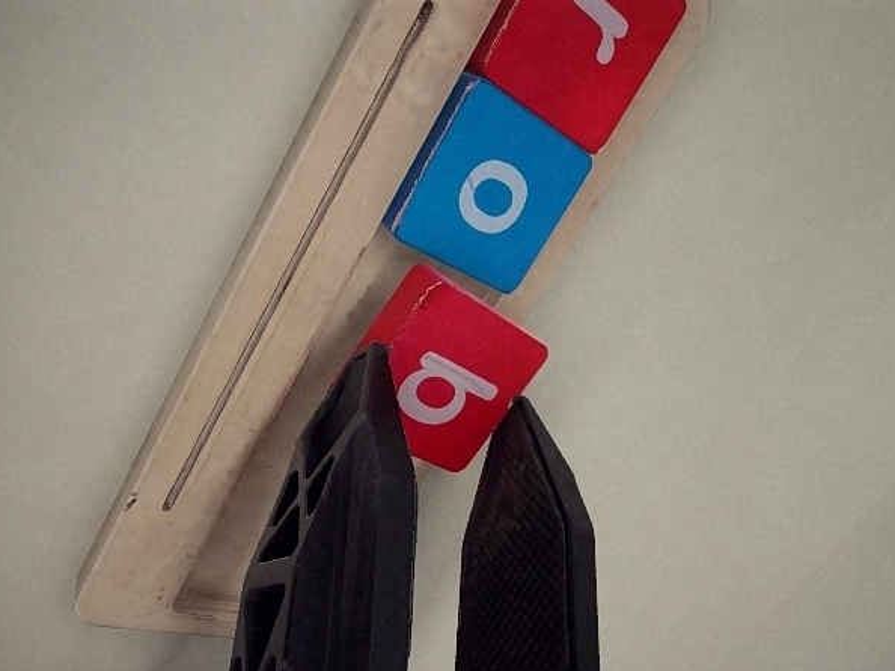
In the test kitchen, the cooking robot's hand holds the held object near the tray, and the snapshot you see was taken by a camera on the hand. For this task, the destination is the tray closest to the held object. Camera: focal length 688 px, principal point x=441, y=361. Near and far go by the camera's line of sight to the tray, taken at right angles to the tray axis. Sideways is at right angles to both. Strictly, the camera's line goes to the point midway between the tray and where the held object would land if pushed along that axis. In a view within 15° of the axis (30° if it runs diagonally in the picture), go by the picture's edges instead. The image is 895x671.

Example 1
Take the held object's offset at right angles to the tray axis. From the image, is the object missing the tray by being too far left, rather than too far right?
No
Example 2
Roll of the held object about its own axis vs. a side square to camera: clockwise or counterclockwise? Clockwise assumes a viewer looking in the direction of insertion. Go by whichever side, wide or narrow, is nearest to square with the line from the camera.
Counterclockwise
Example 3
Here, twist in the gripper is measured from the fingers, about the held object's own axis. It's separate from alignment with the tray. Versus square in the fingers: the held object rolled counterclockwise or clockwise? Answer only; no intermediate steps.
Clockwise
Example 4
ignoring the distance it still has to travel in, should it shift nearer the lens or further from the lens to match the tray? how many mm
further from the lens, 16.2 mm
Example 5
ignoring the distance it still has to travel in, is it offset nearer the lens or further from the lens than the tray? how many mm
nearer the lens, 16.2 mm
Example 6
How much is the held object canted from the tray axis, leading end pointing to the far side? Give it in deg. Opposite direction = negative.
0.0
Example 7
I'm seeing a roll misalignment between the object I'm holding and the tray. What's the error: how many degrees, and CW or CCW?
6.0° CW
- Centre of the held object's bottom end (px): x=430, y=362
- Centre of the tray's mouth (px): x=334, y=453
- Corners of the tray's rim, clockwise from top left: x=378, y=225, x=506, y=289, x=300, y=626, x=167, y=612
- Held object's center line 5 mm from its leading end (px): x=440, y=374
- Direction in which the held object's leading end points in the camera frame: [-0.40, -0.46, 0.79]
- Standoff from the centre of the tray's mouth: 11.5 mm
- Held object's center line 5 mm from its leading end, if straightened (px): x=440, y=375
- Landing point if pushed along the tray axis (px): x=410, y=337
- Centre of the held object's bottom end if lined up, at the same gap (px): x=348, y=485
